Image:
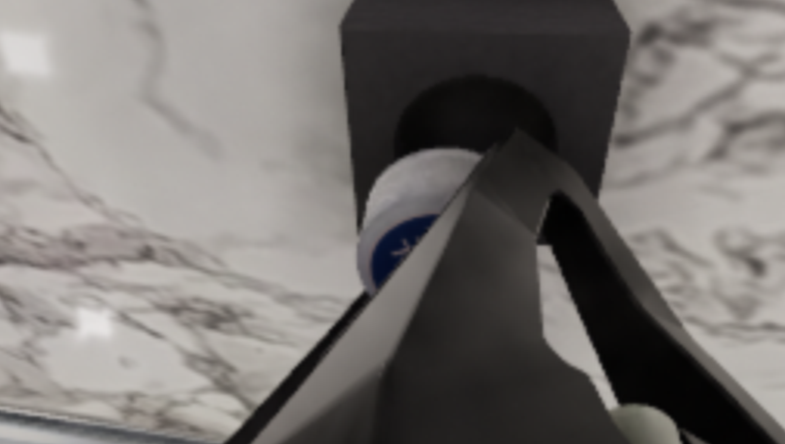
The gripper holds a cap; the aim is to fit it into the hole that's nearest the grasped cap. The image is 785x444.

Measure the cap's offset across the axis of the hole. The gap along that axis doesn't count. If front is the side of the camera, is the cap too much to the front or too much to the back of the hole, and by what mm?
Too much to the back, 7.9 mm.
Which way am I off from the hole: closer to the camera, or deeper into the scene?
Deeper into the scene.
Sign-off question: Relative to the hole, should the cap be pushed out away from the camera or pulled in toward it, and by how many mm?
In toward the camera, 7.9 mm
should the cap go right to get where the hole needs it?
yes
